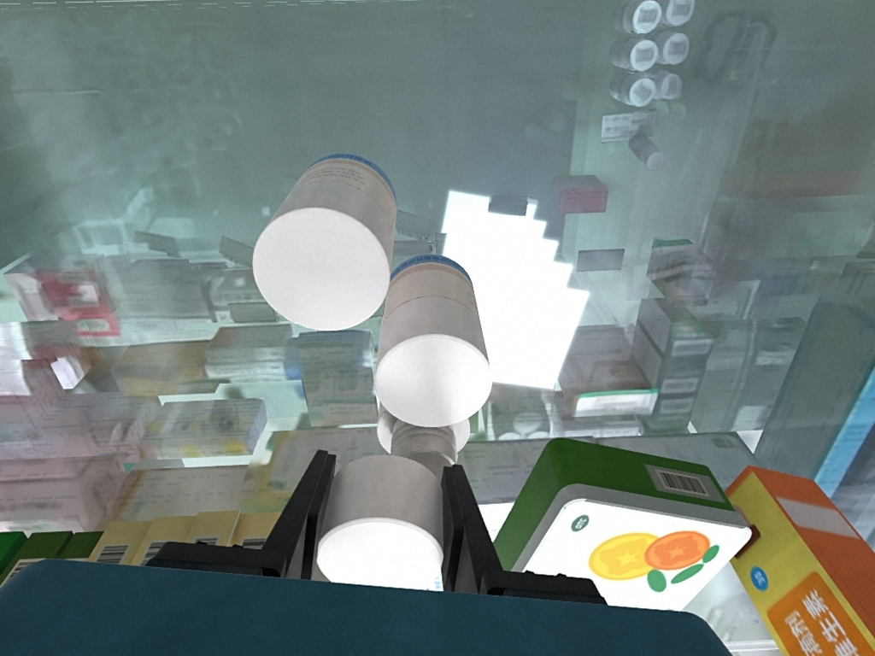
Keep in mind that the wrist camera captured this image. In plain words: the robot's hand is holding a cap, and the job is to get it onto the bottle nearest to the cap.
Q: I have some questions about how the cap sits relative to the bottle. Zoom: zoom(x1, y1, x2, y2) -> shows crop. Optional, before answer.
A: zoom(280, 390, 490, 600)
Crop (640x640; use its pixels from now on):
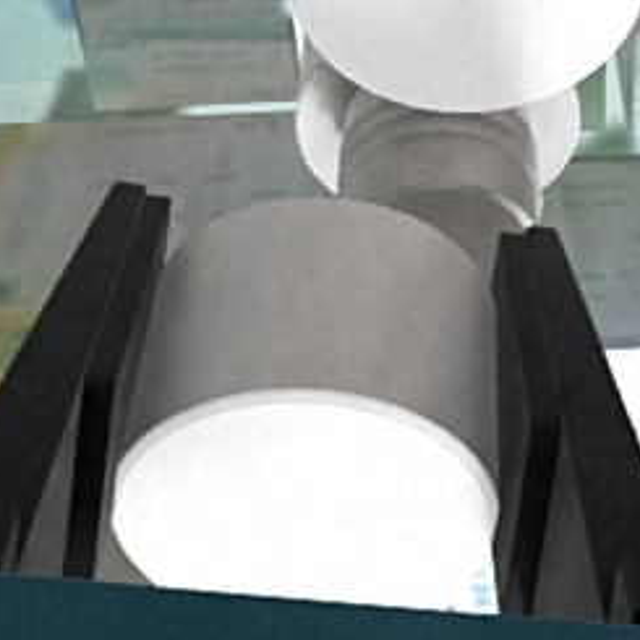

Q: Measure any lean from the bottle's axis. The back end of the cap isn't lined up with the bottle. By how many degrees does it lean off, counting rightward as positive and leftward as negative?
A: -1.6°

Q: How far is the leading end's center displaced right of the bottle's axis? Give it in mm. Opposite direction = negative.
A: -13.9

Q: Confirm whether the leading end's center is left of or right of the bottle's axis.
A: left

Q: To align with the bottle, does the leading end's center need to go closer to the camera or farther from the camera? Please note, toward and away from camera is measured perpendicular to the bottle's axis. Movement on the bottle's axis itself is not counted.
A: farther

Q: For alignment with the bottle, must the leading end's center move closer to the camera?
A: no

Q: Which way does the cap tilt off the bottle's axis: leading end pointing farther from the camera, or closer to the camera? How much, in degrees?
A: 0.6 deg farther

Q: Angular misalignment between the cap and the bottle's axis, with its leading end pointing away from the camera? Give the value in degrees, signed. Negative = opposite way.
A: 0.6
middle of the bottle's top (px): [439, 253]
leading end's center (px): [324, 319]
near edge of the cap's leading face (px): [324, 195]
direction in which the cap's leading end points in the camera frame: [-0.01, -0.52, 0.85]
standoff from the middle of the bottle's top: 16.0 mm
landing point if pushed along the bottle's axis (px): [331, 216]
